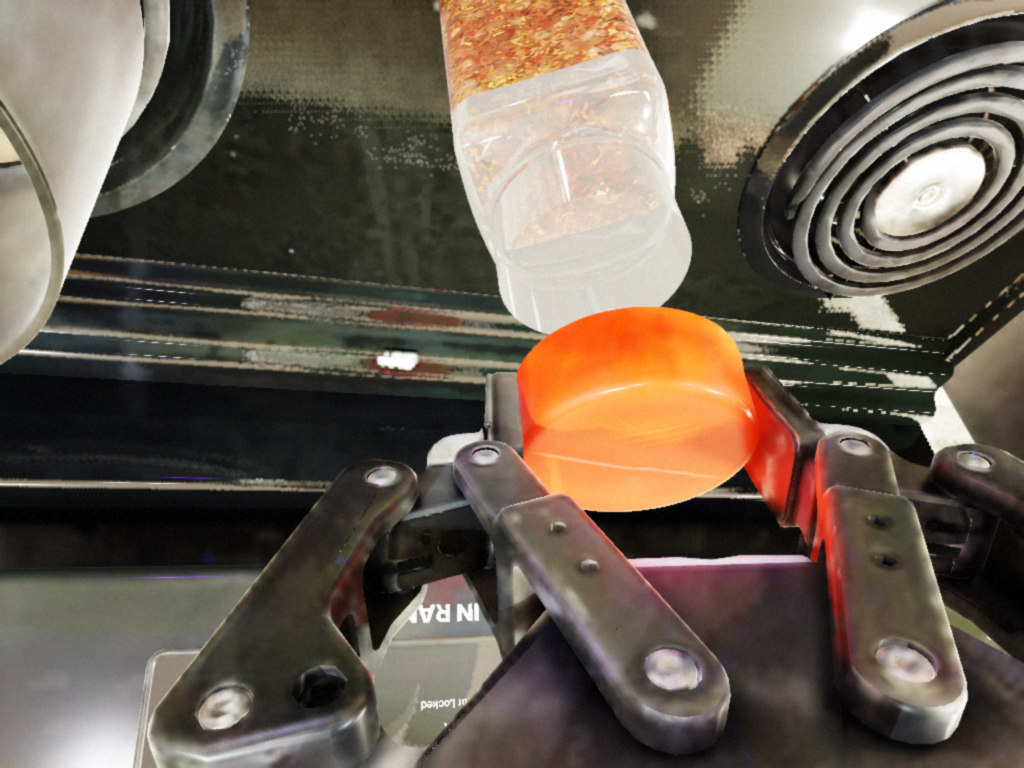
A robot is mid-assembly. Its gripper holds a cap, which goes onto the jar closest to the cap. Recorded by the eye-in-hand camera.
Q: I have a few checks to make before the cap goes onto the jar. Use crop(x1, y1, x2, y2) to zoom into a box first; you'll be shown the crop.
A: crop(410, 120, 880, 590)
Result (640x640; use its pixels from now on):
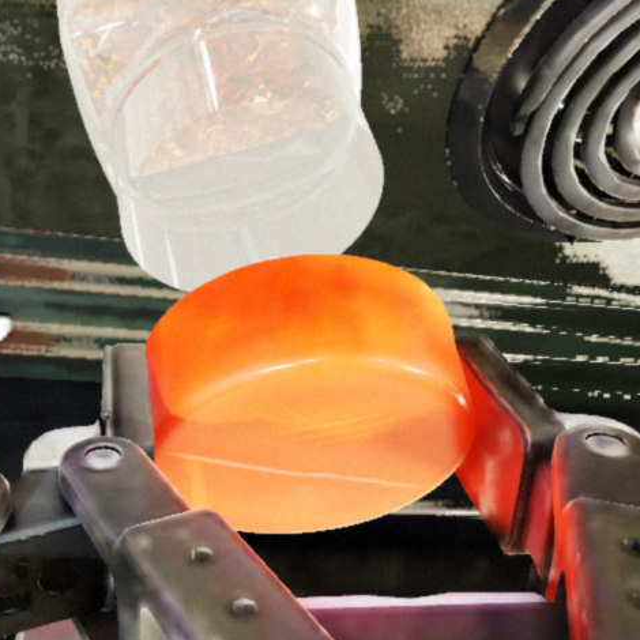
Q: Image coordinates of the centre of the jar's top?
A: (252, 209)
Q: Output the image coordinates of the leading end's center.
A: (292, 358)
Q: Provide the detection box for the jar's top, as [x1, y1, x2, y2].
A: [121, 99, 383, 296]
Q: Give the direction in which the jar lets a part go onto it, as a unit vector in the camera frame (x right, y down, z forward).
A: [-0.11, -0.80, 0.59]
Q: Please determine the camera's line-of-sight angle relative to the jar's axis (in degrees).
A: 46
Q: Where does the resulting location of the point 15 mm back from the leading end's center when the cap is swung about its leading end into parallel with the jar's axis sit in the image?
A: (310, 427)
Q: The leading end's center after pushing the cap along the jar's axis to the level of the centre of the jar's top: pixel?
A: (263, 249)
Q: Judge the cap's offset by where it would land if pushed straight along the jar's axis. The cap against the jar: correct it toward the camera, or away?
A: toward the camera
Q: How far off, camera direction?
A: 12.0 mm too far from the camera.
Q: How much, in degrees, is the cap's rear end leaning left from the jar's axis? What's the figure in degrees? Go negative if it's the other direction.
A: +4
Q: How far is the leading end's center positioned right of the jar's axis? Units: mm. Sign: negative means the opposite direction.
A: +0.1
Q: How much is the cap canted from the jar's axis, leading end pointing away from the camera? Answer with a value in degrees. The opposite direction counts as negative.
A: +2
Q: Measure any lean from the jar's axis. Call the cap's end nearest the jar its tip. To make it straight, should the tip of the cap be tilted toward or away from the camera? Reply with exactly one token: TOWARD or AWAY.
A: TOWARD
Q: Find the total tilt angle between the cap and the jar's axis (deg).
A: 5
